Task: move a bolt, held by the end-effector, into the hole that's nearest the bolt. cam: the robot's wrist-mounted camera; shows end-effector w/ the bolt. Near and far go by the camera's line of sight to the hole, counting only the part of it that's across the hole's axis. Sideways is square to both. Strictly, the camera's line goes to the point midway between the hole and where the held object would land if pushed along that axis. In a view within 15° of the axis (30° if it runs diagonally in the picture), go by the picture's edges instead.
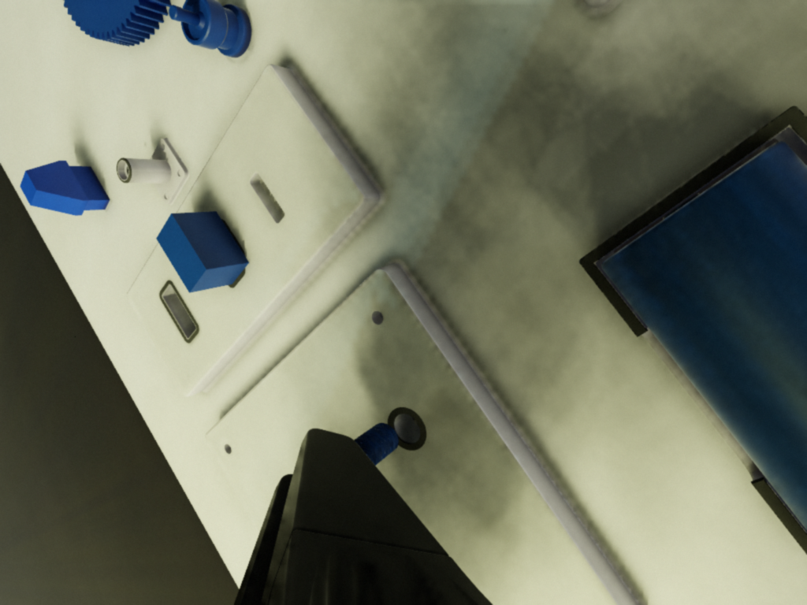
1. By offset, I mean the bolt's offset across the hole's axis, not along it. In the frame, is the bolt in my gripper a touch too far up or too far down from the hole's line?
up
